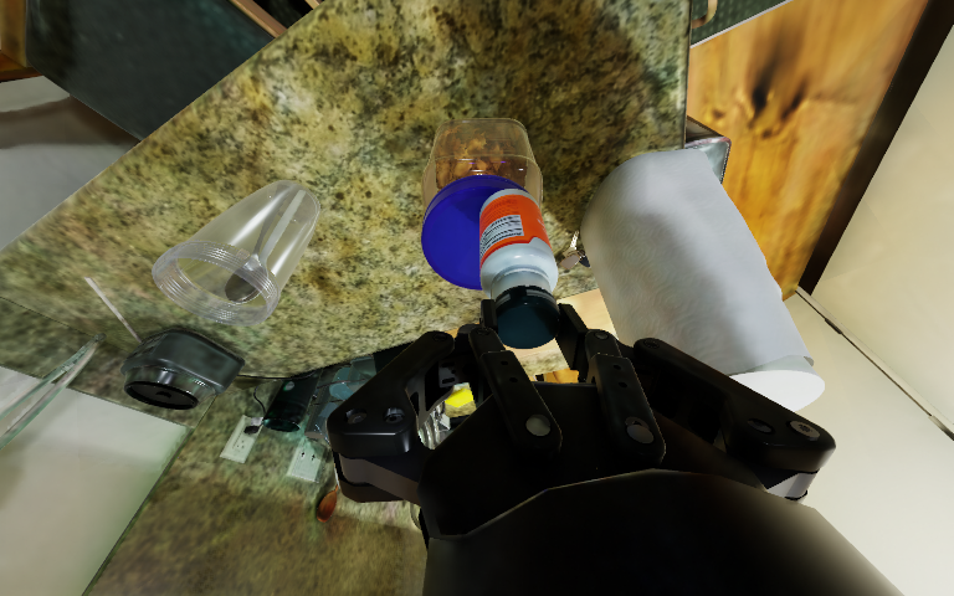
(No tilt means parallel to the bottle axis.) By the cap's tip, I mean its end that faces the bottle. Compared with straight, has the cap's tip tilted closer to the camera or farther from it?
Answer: Farther from the camera.
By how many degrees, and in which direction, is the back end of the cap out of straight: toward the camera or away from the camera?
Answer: 4.4°, toward the camera
